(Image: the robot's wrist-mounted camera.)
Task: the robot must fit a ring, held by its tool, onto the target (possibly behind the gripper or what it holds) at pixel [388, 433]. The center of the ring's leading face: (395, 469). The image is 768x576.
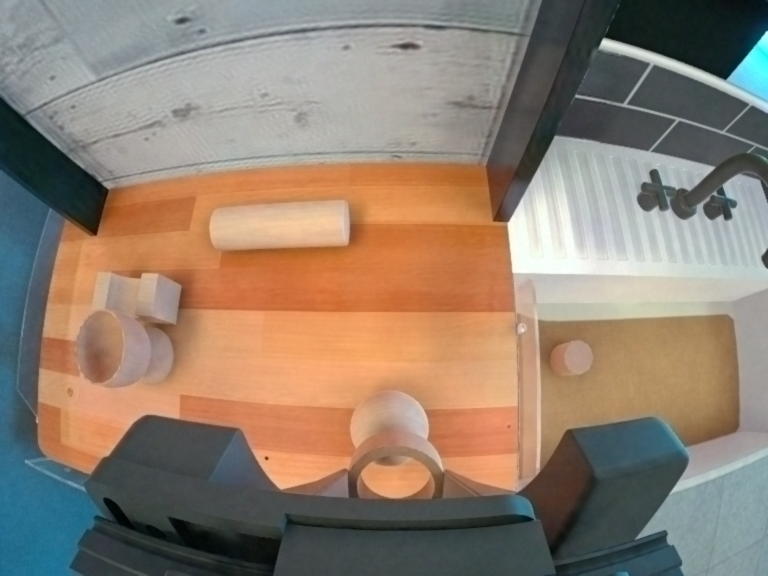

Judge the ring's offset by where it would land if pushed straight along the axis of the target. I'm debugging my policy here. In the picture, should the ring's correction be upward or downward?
Upward
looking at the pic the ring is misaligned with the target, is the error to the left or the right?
to the right
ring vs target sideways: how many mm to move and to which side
3.5 mm, left
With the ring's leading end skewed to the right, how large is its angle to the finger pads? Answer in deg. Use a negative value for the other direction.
0
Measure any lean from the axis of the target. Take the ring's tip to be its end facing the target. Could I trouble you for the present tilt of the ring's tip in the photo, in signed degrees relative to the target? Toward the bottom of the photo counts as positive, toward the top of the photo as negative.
-17°
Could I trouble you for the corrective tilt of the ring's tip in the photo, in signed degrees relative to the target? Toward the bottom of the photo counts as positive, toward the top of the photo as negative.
+17°
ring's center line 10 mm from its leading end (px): (395, 481)
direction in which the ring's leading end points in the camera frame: [0.03, -0.05, 1.00]
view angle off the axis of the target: 8°
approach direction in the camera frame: [0.03, 0.25, 0.97]
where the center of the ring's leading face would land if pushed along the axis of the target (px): (395, 466)
